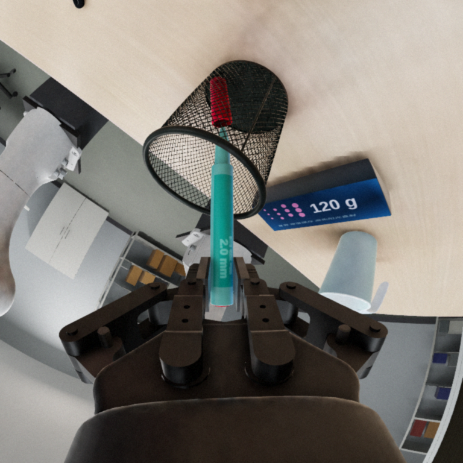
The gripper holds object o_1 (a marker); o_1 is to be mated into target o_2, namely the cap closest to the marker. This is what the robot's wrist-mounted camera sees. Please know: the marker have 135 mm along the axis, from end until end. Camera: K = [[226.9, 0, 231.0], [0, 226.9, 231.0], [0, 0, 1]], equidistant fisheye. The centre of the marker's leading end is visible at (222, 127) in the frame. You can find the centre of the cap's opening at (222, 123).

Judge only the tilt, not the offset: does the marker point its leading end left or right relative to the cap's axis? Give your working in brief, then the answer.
Leading end at (222, 127)
50 mm back along its center line: (222, 185)
If it were straight, that would be at (229, 187)
The difference has a component of 6.5 px left
At about 1.36 px/mm, that's 6.5 / 1.36 = 4.8 mm
Its back end leans asin(4.8 / 50) = 6° that way, so its leading end points right
Answer: Right
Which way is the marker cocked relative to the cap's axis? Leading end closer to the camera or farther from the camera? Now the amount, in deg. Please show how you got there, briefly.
If it were straight, the marker would be seen about 64° from end-on
It's seen about 58° from end-on
Its back end leans 64 - 58 = 6° closer to the camera, so its leading end points farther from the camera
Answer: Farther, 6 degrees
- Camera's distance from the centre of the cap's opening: 18.8 cm
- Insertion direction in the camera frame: [-0.10, -0.99, -0.02]
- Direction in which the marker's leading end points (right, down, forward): [0.00, -0.99, 0.10]
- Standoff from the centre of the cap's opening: 3.3 mm
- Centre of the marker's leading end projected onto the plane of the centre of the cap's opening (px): (222, 123)
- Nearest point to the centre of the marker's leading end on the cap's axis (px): (222, 126)
